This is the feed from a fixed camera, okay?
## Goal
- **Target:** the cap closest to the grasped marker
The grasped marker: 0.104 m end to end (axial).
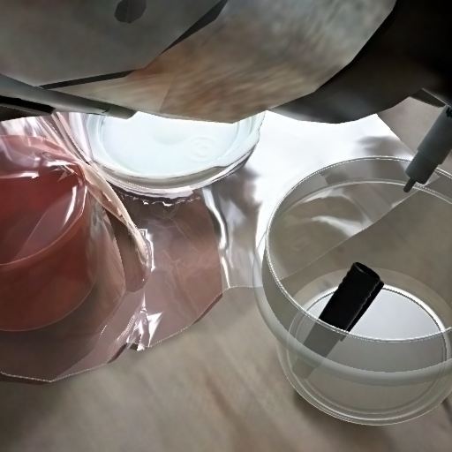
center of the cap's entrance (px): (367, 270)
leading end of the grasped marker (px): (404, 192)
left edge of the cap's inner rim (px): (355, 262)
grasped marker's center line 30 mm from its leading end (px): (449, 126)
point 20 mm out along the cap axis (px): (395, 228)
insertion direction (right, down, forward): [-0.51, 0.83, 0.25]
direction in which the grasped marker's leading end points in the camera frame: [-0.47, 0.78, 0.41]
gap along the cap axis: 34.2 mm
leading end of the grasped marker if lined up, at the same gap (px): (416, 197)
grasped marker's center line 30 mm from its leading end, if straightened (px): (449, 124)
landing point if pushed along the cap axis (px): (356, 266)

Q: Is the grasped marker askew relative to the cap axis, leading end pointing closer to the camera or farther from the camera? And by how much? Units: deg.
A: farther, 10°

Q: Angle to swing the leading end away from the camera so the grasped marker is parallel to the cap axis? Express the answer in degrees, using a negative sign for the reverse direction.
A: -10

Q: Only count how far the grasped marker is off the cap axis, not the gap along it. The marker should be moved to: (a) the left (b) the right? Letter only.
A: b
